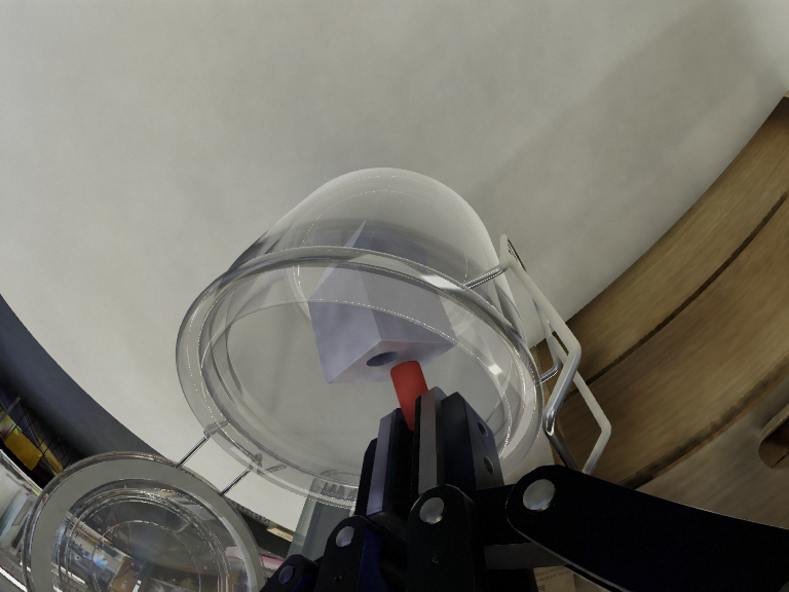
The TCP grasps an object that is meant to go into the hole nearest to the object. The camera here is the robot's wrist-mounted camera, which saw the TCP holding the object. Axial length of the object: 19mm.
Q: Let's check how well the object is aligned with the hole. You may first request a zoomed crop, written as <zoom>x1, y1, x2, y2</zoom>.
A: <zoom>320, 310, 430, 420</zoom>
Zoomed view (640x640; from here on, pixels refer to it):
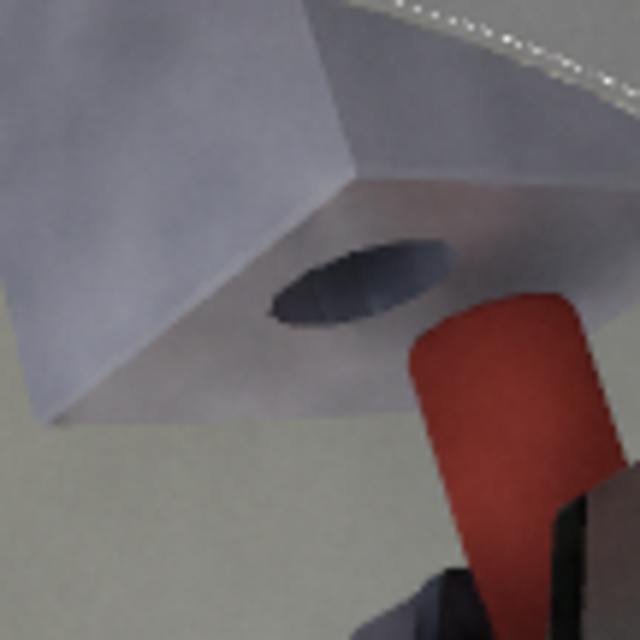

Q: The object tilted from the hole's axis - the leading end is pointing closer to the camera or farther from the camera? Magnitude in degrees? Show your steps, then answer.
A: If it were straight, the object would be seen about 73° from end-on
It's seen about 73° from end-on
Its tail end leans 73 - 73 = 0°
Answer: 0°

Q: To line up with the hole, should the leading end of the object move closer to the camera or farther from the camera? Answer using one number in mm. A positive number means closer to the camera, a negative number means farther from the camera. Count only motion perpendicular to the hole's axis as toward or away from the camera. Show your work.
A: Leading end at x=487, y=325, hole at x=364, y=285
Gap along the axis ≈ 2.5 mm
Pushed straight in, it lands at x=473, y=281
Its miss has a component of 30.8 px farther from the camera
Scale that way ≈ 6.31 px/mm
Offset = 30.8 / 6.31 = 4.9 mm
Answer: 4.9
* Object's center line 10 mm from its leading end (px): x=548, y=503
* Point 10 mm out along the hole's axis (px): x=422, y=469
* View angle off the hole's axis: 71°
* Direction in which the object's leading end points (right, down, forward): [-0.30, -0.83, 0.48]
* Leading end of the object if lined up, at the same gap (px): x=378, y=331
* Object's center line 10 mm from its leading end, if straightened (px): x=548, y=502
